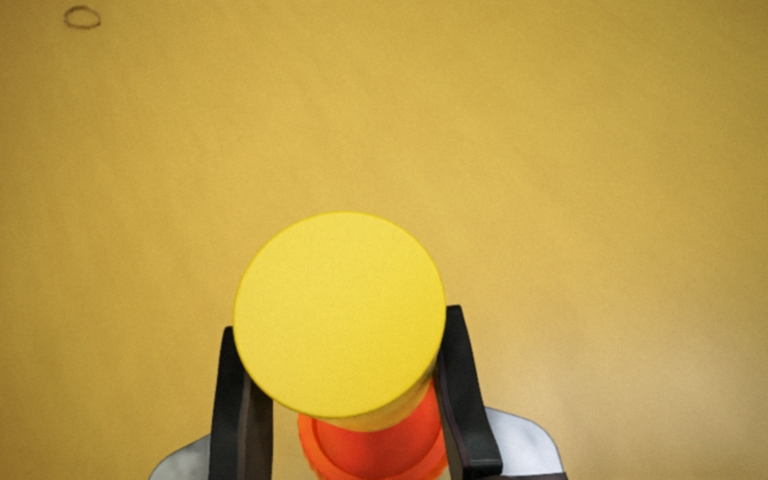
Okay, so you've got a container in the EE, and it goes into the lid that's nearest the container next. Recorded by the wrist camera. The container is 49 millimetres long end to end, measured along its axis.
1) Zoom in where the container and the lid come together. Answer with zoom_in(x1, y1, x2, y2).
zoom_in(270, 110, 640, 480)
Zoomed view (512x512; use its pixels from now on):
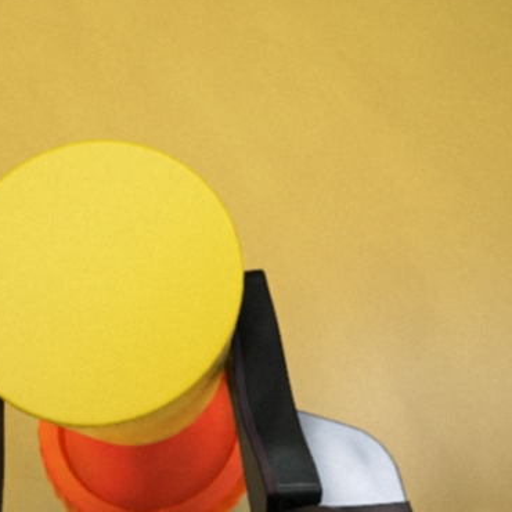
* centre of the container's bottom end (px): (133, 351)
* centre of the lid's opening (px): (147, 416)
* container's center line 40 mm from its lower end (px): (102, 291)
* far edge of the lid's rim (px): (120, 338)
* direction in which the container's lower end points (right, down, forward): [0.09, 0.39, 0.92]
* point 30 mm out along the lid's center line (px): (126, 357)
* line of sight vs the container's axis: 14 degrees
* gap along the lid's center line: 32.0 mm
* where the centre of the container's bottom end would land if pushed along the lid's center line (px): (154, 414)

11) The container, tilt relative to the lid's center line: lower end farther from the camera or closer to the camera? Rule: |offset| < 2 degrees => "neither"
farther

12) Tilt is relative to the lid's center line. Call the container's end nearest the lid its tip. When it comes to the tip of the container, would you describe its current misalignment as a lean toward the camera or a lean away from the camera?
Away

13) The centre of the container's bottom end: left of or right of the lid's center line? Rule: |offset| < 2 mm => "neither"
neither

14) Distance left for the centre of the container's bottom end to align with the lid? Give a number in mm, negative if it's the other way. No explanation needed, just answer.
1.6

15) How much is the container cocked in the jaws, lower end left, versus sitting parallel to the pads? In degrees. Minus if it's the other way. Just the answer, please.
-3
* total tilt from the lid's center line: 12 degrees
